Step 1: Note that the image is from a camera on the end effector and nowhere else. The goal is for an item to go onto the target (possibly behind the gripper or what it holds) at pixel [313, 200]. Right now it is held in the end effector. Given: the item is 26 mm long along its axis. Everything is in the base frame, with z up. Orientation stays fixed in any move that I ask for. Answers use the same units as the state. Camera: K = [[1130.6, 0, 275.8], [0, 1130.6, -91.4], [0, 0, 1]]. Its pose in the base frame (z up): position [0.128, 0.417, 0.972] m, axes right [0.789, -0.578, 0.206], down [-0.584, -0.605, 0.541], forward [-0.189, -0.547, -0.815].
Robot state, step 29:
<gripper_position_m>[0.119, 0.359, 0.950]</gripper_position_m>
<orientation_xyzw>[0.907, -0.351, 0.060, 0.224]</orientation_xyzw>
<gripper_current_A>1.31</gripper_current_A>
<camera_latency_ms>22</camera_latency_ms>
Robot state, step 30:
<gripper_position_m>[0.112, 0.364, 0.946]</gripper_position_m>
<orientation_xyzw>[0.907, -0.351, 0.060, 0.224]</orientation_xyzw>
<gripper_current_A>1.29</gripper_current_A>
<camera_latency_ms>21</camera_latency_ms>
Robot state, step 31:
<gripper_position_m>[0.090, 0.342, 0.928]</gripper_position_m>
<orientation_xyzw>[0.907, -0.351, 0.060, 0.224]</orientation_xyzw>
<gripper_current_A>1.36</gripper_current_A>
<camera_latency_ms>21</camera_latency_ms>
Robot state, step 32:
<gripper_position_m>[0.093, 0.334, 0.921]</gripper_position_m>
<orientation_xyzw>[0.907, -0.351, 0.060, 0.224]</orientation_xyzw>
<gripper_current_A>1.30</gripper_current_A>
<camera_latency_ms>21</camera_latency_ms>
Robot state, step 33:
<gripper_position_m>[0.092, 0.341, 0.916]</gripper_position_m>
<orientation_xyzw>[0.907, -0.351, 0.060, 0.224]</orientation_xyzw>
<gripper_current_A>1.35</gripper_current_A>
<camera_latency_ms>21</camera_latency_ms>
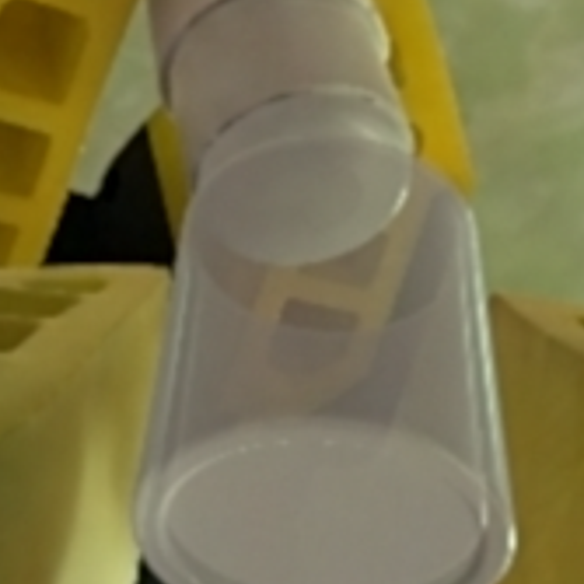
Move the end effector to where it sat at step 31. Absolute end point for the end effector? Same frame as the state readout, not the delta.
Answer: [0.090, 0.342, 0.928]
